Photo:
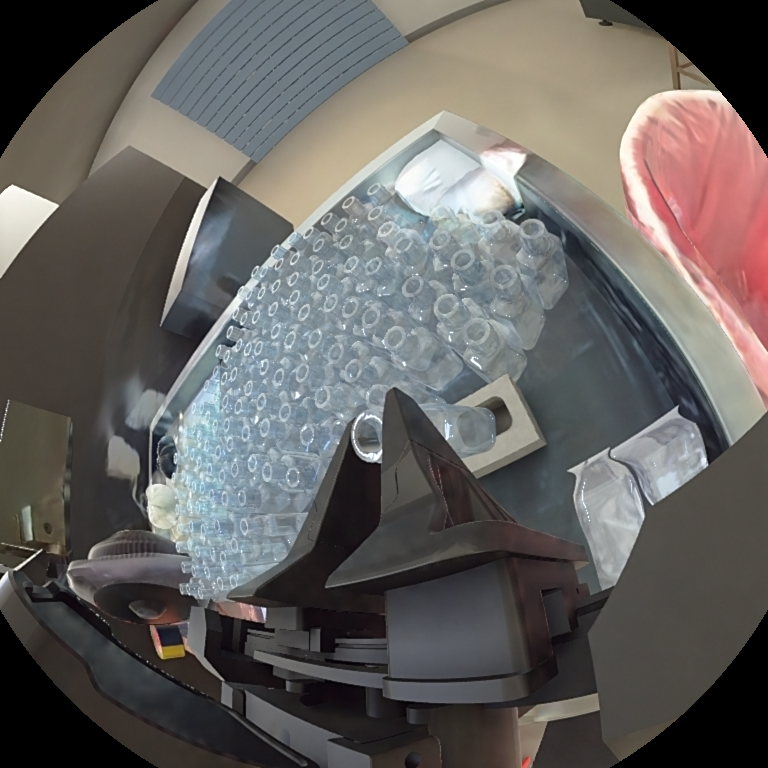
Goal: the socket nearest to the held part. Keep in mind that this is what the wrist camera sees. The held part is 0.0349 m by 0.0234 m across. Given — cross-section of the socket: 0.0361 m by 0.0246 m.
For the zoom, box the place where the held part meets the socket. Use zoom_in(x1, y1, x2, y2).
zoom_in(330, 310, 560, 540)
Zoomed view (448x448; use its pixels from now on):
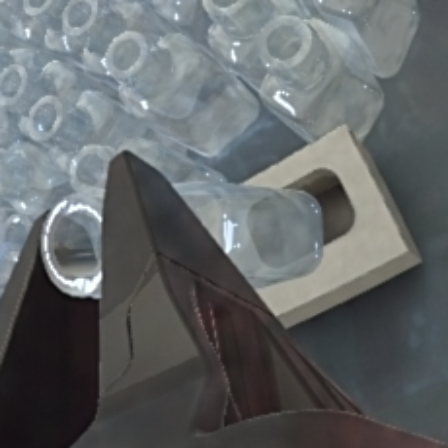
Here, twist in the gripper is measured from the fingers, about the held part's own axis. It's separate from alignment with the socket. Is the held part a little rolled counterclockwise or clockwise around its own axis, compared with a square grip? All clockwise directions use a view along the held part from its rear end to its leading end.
Clockwise
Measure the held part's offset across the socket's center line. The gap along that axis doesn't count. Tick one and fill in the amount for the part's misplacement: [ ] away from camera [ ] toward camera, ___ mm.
Toward camera, 3.2 mm
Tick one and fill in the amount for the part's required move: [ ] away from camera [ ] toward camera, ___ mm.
Away from camera, 3.2 mm
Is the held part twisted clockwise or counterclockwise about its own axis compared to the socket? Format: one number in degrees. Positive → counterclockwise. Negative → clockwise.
-26
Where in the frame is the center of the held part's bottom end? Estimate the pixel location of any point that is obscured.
[267, 234]
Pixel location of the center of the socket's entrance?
[299, 218]
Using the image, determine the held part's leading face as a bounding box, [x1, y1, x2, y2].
[215, 193, 324, 274]
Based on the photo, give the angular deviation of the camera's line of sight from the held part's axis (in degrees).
23 degrees
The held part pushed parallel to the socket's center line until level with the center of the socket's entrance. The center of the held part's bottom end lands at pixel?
[298, 245]
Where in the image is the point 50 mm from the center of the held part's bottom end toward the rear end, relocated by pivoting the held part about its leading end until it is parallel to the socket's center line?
[186, 208]
